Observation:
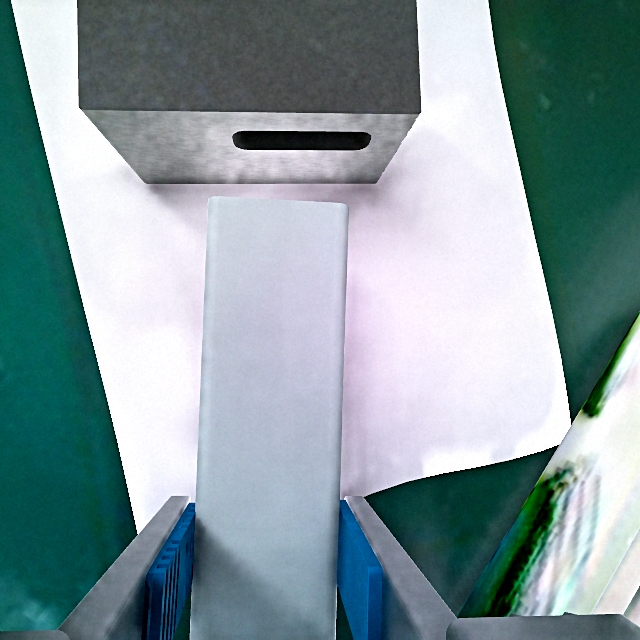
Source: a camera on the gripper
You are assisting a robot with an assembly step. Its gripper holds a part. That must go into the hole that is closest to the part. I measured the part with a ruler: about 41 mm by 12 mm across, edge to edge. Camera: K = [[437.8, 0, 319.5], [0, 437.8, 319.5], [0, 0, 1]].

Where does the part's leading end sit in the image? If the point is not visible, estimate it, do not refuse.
(279, 205)
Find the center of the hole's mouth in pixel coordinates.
(302, 141)
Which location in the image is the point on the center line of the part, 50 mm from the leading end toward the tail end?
(273, 375)
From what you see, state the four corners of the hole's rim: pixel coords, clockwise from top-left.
(230, 130), (374, 131), (365, 150), (235, 149)
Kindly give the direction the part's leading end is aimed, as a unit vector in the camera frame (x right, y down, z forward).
[0.03, -1.00, 0.03]
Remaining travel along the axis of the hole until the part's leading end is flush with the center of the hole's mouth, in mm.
21.0 mm
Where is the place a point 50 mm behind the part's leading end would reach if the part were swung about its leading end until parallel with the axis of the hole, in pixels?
(284, 375)
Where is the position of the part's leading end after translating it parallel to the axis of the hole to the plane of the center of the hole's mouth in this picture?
(277, 136)
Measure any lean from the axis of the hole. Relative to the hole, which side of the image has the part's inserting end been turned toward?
Right
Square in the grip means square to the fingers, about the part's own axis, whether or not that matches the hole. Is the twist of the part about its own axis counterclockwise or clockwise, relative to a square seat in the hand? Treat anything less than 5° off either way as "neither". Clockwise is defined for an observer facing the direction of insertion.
neither
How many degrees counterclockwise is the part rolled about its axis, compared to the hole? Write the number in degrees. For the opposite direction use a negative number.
1
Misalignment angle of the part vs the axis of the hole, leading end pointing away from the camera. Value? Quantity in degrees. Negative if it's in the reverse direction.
-1
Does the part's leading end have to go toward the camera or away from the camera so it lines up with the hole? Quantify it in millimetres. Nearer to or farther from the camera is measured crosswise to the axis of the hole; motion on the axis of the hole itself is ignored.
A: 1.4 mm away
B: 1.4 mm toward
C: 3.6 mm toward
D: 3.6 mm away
D
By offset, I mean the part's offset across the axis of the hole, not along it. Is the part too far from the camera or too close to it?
Too close to the camera, by 3.6 mm.
